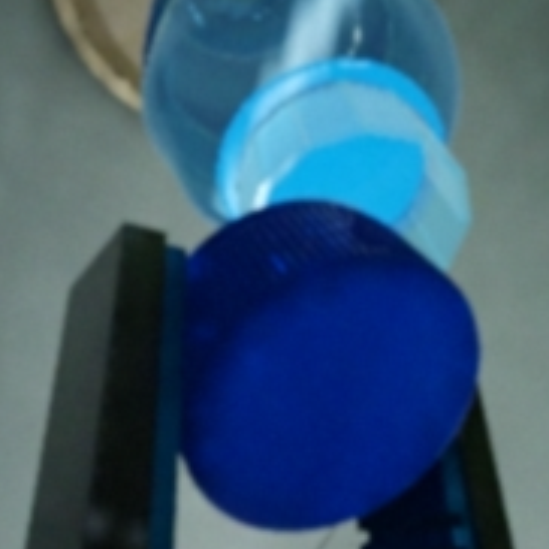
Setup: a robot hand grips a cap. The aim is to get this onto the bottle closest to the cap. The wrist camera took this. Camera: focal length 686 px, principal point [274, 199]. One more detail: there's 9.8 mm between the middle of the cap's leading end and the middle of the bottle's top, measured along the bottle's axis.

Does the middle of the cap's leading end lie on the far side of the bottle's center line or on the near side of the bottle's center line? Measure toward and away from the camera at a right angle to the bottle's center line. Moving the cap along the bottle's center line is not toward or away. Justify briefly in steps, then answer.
Leading end at [285, 322], bottle at [360, 229]
Gap along the axis ≈ 9.8 mm
Pushed straight on, it lands at [275, 282]
Its miss has a component of 23.6 px to the far side
Scale that way ≈ 5.09 px/mm
Offset = 23.6 / 5.09 = 4.6 mm
Final answer: Far side

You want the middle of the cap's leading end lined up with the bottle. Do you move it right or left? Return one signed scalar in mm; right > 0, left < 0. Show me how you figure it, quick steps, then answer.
Leading end at [285, 322], bottle at [360, 229]
Gap along the axis ≈ 9.8 mm
Pushed straight on, it lands at [275, 282]
Its miss has a component of 96.8 px left
Scale that way ≈ 6.34 px/mm
Offset = 96.8 / 6.34 = 15.3 mm
Final answer: +15.3

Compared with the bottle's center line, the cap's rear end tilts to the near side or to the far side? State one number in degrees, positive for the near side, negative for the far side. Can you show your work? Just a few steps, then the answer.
If it were straight, the cap would be seen about 41° from end-on
It's seen about 40° from end-on
Its rear end leans 41 - 40 = 1° to the near side, so its leading end points to the far side
Final answer: +1

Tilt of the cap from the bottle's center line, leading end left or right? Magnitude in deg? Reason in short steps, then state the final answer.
Leading end at [285, 322]
20 mm back along its center line: [347, 408]
If it were straight, that would be at [310, 429]
The difference has a component of 41.7 px right
At about 8.12 px/mm, that's 41.7 / 8.12 = 5.1 mm
Its rear end leans asin(5.1 / 20) = 15° that way, so its leading end points left
Final answer: 15° left

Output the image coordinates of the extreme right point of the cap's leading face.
[401, 261]

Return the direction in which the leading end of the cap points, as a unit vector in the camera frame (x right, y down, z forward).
[-0.37, -0.37, 0.85]
